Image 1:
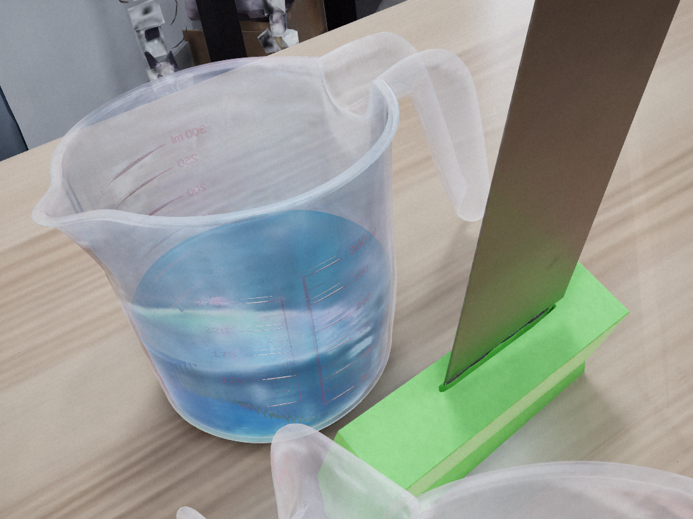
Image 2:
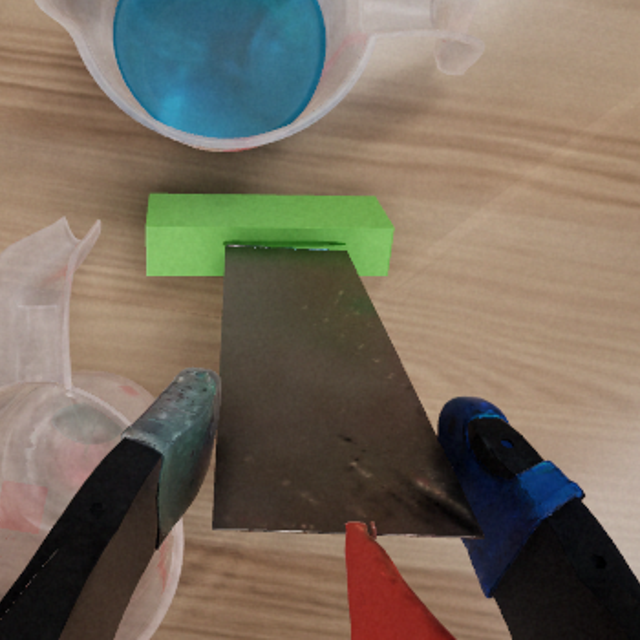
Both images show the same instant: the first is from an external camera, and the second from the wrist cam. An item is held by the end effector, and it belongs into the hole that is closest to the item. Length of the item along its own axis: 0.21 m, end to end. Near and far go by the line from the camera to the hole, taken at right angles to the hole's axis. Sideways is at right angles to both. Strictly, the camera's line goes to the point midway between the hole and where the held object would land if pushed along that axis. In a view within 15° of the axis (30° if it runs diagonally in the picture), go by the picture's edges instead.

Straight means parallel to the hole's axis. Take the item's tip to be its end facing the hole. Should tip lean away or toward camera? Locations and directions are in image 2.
toward
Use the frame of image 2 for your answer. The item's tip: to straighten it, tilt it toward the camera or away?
Toward, by 10°.
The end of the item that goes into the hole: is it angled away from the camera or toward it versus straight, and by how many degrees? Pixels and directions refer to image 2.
Away from the camera, 10°
